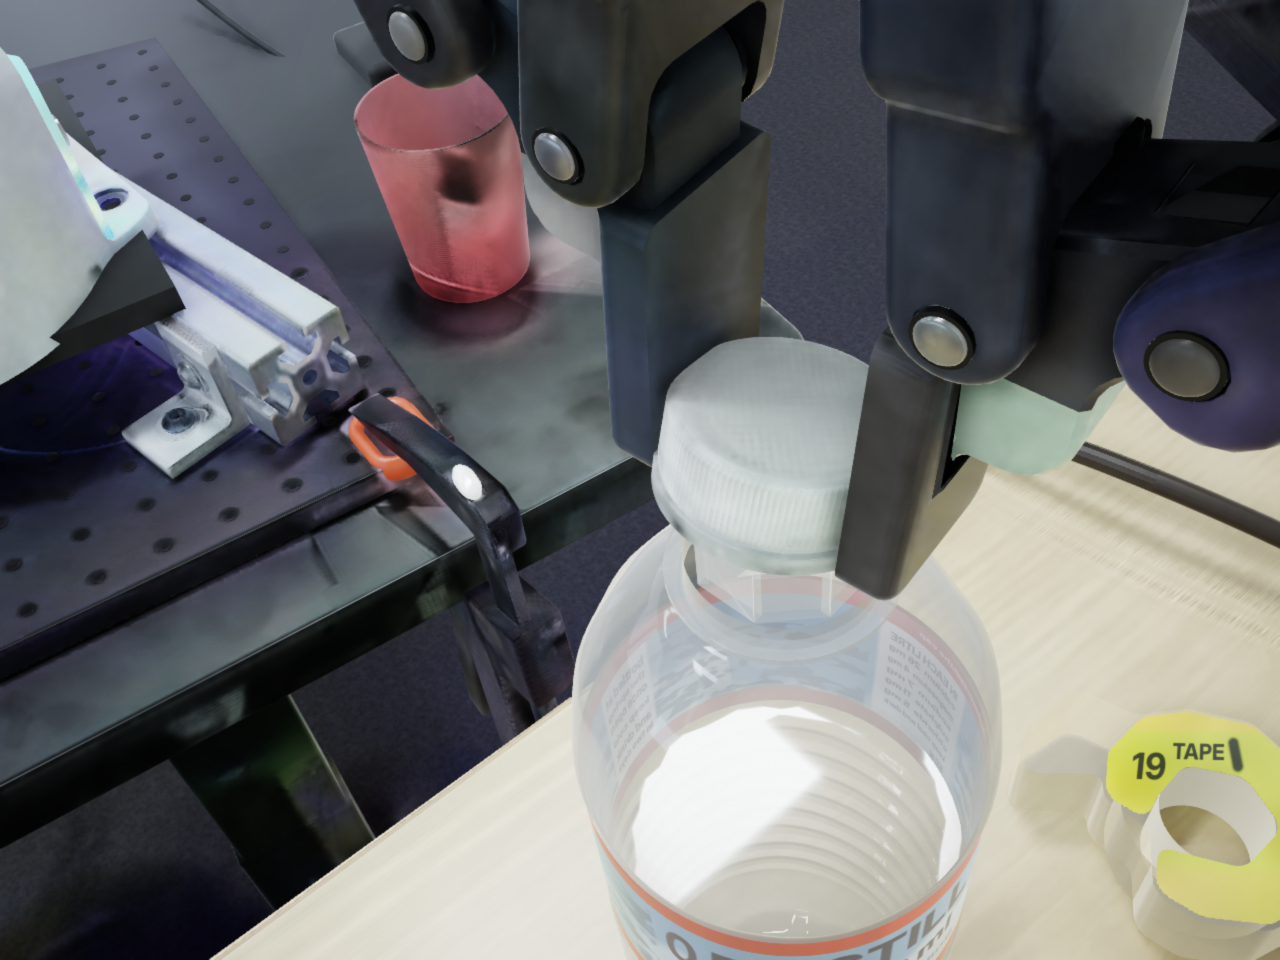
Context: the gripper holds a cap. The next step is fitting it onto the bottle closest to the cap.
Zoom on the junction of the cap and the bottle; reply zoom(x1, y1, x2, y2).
zoom(570, 290, 930, 650)
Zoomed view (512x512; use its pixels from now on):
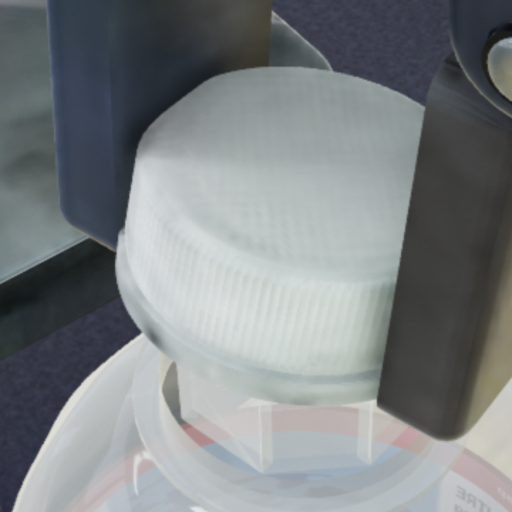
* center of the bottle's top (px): (301, 305)
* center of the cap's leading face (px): (289, 280)
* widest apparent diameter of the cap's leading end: 353 px
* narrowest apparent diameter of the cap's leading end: 231 px
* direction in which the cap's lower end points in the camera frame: [-0.08, 0.74, 0.67]
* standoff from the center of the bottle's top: 4.7 mm
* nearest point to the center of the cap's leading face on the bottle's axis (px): (301, 268)
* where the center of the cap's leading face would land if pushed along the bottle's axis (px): (290, 317)
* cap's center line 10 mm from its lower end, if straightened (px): (289, 195)
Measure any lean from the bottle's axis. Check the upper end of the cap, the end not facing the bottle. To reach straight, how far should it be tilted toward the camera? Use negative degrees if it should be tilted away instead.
7°
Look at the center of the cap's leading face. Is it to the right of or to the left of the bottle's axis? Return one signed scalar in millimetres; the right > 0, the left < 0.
-1.0
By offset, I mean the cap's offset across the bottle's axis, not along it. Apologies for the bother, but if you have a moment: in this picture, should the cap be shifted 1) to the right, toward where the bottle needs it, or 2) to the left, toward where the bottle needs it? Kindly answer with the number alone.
1
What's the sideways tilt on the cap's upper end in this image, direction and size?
Right, 9°
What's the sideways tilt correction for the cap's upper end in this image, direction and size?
Left, 9°
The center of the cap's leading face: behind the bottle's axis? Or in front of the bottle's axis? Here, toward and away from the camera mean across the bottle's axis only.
in front
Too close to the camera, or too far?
Too close.
